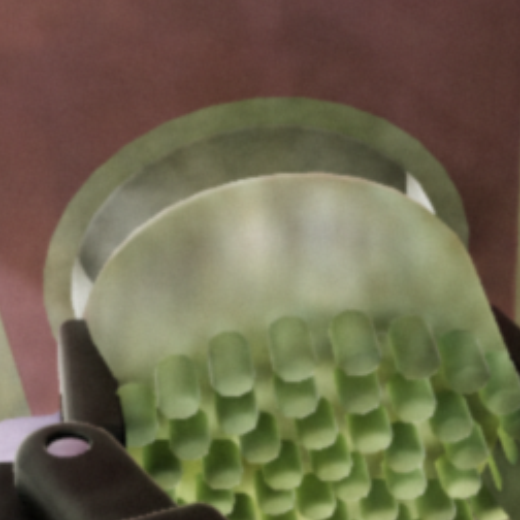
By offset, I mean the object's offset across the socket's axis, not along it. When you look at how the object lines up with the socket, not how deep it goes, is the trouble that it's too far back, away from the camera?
No
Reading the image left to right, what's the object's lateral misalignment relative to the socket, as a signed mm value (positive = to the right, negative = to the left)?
+1.8 mm
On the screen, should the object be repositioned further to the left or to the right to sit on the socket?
It should be repositioned further to the left.
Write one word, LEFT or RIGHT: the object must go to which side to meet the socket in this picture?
LEFT
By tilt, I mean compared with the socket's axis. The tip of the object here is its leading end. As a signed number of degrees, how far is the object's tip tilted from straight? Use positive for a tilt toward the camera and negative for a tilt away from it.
+10°
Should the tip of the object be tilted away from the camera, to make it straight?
Yes
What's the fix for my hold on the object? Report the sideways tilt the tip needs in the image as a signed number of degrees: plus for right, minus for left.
-3°
